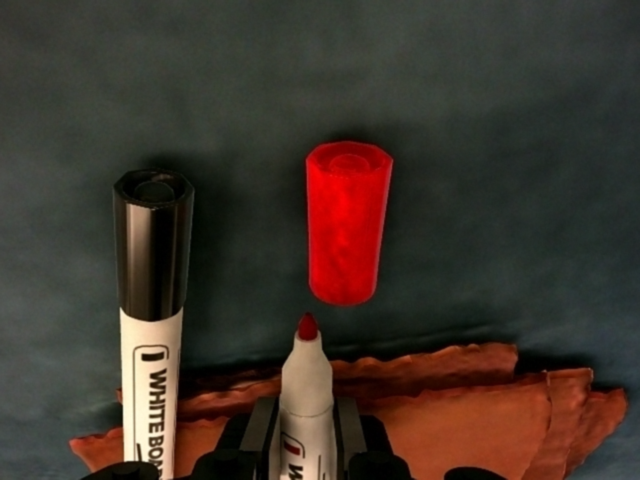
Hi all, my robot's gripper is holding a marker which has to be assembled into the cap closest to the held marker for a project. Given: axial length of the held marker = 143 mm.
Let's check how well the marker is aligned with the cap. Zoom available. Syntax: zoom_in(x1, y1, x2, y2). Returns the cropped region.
zoom_in(220, 220, 420, 420)
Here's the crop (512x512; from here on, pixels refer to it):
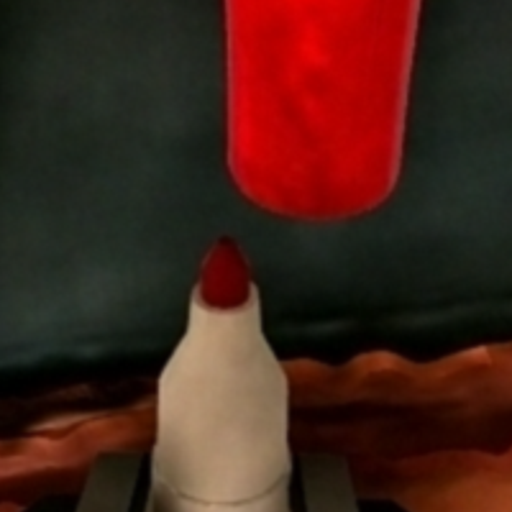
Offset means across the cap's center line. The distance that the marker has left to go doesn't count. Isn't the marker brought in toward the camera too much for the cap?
No
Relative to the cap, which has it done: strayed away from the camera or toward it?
away
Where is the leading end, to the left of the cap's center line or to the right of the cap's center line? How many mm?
left, 7.7 mm
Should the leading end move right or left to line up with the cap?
right
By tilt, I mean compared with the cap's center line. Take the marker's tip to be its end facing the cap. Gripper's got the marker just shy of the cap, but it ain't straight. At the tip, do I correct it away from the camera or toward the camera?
Toward
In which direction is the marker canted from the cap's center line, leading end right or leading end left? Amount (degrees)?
0 degrees
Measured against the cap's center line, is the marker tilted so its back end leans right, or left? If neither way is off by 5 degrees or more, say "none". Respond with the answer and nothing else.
none
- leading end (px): (226, 241)
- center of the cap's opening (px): (314, 166)
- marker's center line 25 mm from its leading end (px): (222, 447)
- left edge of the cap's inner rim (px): (239, 163)
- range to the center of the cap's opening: 12.1 cm
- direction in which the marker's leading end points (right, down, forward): [0.03, -0.90, -0.44]
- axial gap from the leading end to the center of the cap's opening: 11.0 mm
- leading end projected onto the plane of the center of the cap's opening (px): (227, 146)
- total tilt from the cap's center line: 7 degrees
